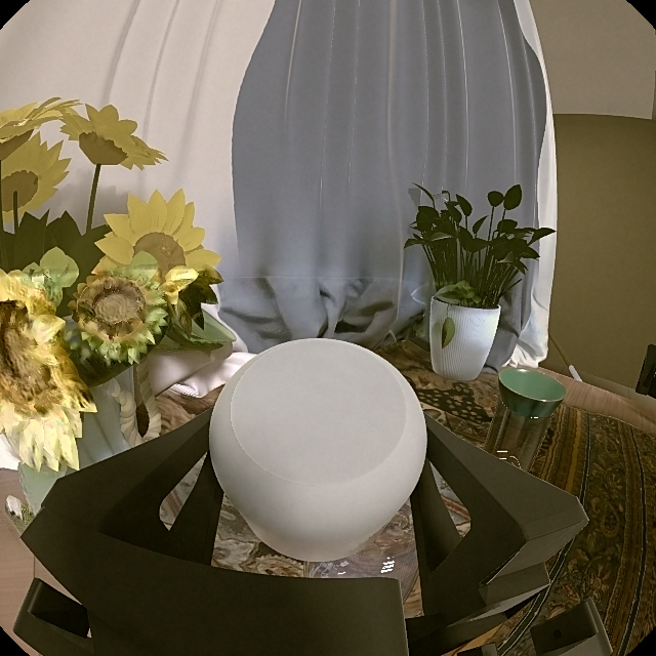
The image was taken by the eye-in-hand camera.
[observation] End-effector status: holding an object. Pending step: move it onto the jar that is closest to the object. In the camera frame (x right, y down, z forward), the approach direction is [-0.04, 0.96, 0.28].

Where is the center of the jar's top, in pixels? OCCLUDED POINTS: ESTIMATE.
(374, 512)

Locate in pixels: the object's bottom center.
(317, 485)

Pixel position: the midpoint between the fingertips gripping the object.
(319, 416)

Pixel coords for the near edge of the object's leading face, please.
(301, 560)

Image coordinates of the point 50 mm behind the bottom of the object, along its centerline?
(317, 432)

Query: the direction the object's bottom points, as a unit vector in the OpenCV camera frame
[-0.03, 0.75, 0.66]

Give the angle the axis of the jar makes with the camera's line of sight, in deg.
40°

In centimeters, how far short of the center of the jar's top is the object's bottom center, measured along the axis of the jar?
2.4 cm

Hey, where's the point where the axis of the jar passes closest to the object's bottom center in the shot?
(381, 481)

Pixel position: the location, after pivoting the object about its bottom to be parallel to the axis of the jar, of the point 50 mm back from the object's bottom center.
(321, 387)

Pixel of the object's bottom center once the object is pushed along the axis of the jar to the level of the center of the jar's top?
(316, 516)

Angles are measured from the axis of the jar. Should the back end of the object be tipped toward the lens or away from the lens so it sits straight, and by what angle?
Away from the lens, 25°

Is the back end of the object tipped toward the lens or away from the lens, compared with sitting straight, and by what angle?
Toward the lens, 25°

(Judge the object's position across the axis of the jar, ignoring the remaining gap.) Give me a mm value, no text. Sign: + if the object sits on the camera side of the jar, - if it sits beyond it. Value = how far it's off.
7

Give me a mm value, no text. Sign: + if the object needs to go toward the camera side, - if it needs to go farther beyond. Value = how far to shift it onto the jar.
-7
